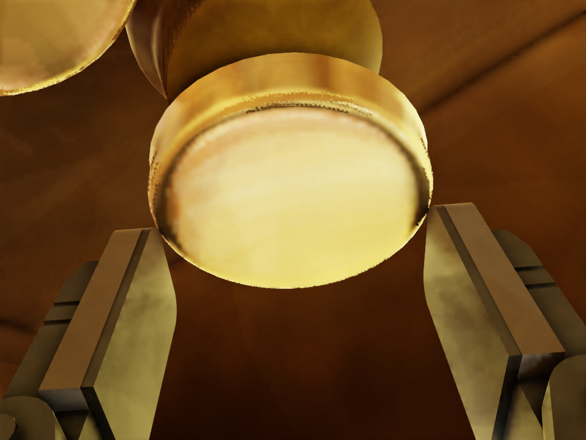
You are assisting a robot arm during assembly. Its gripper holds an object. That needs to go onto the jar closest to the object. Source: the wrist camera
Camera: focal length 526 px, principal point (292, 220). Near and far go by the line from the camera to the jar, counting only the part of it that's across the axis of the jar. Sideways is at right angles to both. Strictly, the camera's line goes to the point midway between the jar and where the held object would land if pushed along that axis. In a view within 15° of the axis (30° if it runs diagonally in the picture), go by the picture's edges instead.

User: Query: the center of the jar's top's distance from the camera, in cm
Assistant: 10.5 cm
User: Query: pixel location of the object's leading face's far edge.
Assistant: (329, 248)
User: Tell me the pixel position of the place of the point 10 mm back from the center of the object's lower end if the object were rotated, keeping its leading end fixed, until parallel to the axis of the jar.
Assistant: (307, 209)
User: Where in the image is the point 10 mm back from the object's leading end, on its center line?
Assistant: (292, 211)
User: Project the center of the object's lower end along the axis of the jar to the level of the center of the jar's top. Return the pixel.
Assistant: (266, 124)
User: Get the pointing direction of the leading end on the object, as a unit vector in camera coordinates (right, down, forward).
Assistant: [-0.05, -0.76, 0.65]
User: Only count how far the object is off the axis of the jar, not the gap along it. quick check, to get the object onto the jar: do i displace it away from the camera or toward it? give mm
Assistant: toward the camera, 8.2 mm
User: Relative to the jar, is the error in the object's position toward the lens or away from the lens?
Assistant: Away from the lens
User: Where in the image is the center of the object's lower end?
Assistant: (289, 171)
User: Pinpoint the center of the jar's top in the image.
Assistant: (280, 79)
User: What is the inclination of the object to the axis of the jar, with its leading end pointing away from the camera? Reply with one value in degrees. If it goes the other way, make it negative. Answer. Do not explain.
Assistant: 6
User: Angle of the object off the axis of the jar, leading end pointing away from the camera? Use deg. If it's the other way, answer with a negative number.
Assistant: 6
